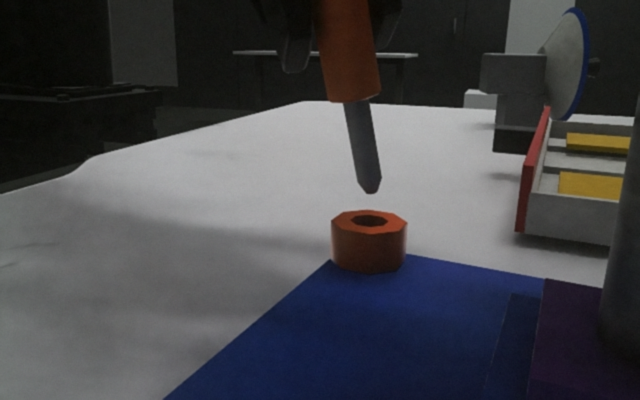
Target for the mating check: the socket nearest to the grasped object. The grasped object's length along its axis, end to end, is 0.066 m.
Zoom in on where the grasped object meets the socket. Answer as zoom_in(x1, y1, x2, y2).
zoom_in(280, 80, 480, 280)
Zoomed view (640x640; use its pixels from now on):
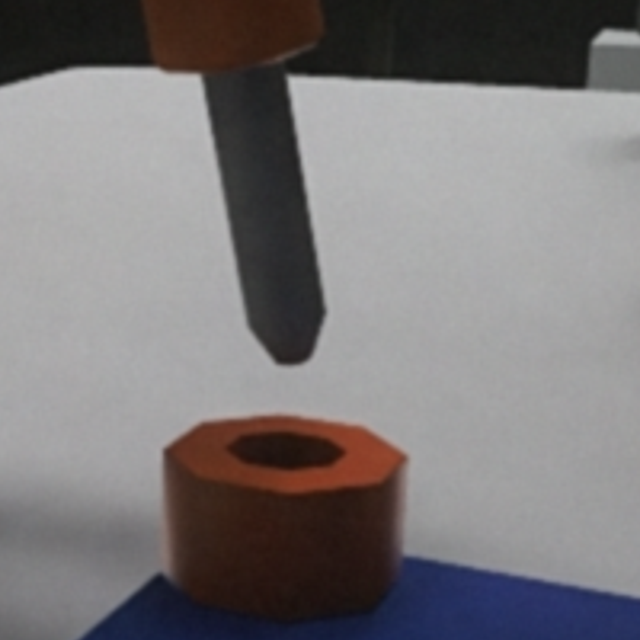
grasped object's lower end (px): (293, 360)
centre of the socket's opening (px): (285, 450)
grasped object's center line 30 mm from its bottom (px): (235, 25)
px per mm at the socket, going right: 11.4
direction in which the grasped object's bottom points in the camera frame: [0.20, 0.92, 0.35]
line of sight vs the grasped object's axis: 69.1°
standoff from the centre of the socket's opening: 7 mm
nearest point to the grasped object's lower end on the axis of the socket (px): (289, 368)
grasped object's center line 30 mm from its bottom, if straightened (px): (309, 14)
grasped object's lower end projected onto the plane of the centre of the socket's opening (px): (290, 440)
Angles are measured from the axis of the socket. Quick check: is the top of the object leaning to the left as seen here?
Yes.
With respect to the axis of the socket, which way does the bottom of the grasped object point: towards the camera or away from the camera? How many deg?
away, 5.8°
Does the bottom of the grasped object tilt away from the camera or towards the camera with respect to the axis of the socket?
away
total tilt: 13.0°
